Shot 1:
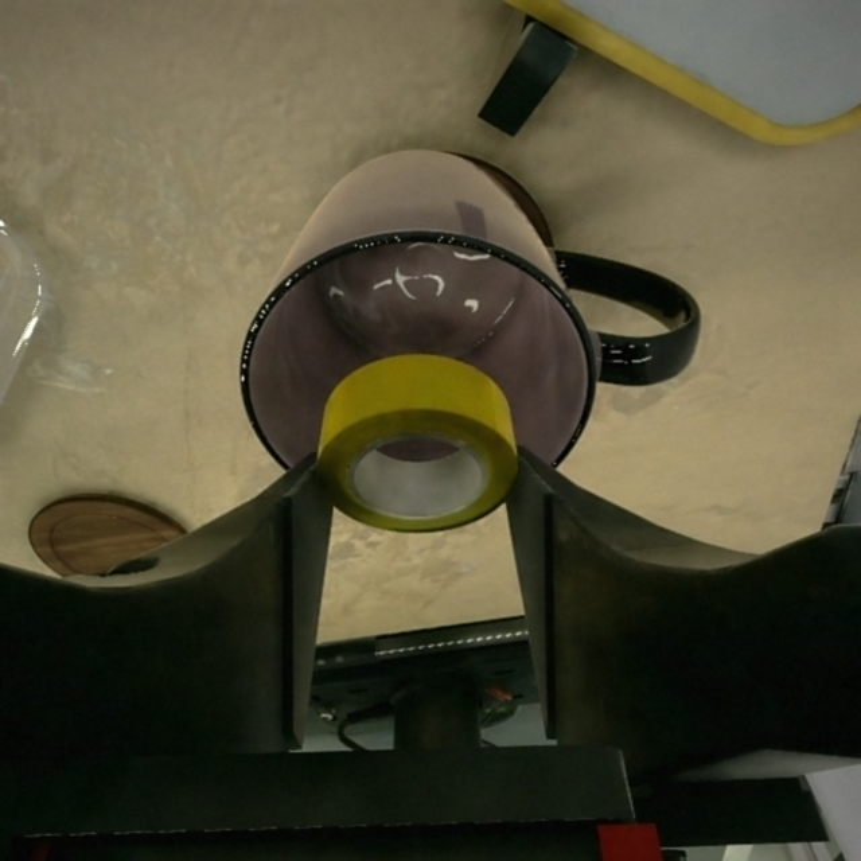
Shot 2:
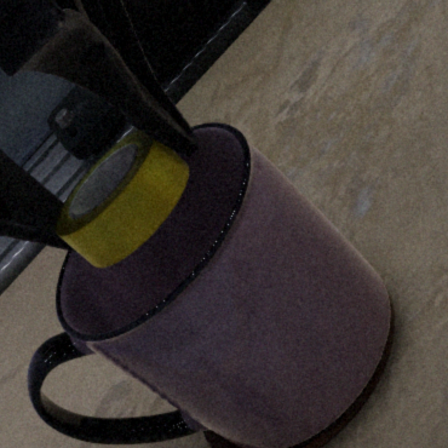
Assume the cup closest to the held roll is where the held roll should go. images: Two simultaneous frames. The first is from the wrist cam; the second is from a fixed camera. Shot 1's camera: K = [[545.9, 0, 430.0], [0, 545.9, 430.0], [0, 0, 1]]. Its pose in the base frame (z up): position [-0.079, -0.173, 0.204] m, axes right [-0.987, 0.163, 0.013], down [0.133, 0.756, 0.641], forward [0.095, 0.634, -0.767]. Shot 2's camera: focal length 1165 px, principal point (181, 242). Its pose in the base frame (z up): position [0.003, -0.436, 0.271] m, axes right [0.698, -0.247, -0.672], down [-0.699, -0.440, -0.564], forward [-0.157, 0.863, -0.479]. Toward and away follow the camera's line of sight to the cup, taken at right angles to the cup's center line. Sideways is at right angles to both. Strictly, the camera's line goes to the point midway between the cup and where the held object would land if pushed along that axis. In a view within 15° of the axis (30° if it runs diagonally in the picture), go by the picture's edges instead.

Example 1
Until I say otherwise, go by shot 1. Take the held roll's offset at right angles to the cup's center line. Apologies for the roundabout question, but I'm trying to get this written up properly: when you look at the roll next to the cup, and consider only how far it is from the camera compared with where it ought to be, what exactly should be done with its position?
Move it closer to the camera

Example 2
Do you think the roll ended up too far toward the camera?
No

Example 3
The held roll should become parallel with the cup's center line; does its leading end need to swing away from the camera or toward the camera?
Away

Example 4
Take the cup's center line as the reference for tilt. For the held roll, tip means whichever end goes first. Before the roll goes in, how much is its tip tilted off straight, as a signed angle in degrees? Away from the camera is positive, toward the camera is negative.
-8°

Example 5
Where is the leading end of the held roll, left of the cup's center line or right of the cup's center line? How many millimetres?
Left, 0.4 mm
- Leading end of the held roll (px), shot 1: (417, 425)
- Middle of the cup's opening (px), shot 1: (419, 403)
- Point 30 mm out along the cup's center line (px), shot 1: (418, 487)
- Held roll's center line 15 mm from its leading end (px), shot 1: (417, 471)
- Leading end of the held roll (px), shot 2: (139, 214)
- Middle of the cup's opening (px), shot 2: (149, 228)
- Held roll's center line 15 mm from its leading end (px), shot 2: (108, 185)
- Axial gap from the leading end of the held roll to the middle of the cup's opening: 4.7 mm
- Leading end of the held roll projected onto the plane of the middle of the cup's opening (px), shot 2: (149, 222)
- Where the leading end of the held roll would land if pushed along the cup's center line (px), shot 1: (417, 414)

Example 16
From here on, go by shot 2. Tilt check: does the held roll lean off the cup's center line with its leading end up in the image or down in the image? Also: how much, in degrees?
Down, 2°

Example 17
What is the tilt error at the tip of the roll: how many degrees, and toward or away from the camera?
7° toward the camera

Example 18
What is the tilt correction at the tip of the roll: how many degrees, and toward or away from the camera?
7° away from the camera
